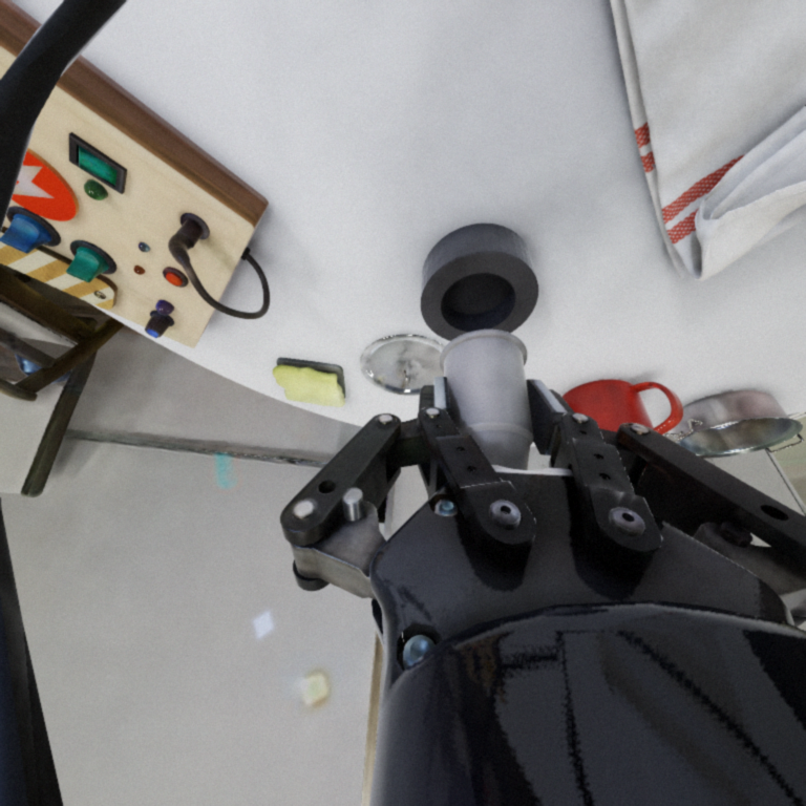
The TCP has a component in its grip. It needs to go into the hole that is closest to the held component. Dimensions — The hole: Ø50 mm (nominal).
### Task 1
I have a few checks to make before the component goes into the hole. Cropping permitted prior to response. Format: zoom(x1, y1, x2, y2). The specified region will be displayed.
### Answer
zoom(280, 160, 700, 580)
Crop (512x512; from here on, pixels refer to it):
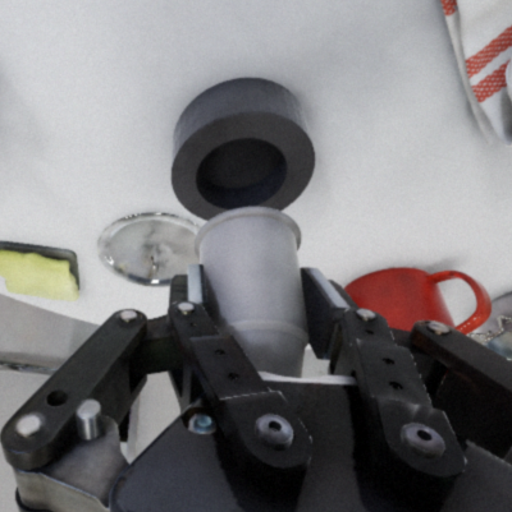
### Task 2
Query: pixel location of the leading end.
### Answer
[245, 241]
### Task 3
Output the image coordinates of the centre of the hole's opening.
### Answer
[240, 177]
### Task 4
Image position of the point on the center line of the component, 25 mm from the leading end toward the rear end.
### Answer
[249, 287]
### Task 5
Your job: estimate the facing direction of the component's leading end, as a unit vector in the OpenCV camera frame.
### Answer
[0.07, -0.85, 0.52]
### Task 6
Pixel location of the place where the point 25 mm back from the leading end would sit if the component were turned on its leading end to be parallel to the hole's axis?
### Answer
[250, 287]
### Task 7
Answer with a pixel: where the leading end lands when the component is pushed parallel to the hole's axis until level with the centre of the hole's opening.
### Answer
[237, 158]
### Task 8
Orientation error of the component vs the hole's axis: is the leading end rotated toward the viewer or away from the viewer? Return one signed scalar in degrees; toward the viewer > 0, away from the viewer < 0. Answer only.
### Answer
0.7
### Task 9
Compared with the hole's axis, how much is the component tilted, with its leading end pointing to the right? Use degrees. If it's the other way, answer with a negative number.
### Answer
0.5
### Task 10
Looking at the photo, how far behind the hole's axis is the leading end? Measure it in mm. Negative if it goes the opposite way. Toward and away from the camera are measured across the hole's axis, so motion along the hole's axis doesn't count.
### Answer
-13.0
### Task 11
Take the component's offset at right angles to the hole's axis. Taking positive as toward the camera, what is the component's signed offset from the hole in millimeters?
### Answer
+13.0 mm
